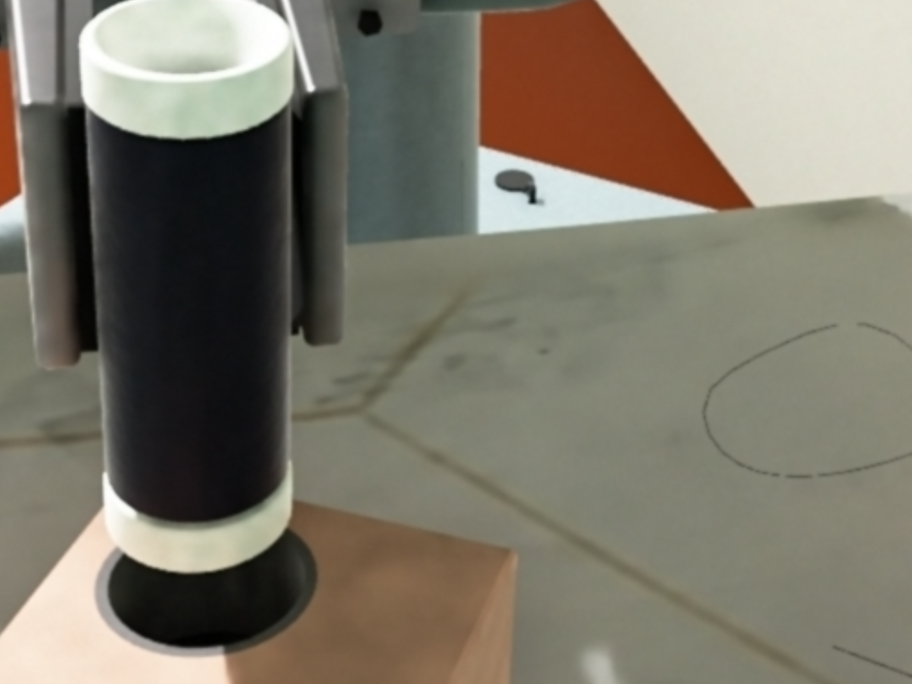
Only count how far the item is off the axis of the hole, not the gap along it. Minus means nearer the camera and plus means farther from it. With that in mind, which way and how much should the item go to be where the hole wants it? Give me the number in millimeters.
-2.0 mm
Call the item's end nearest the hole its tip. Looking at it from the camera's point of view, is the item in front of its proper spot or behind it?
behind
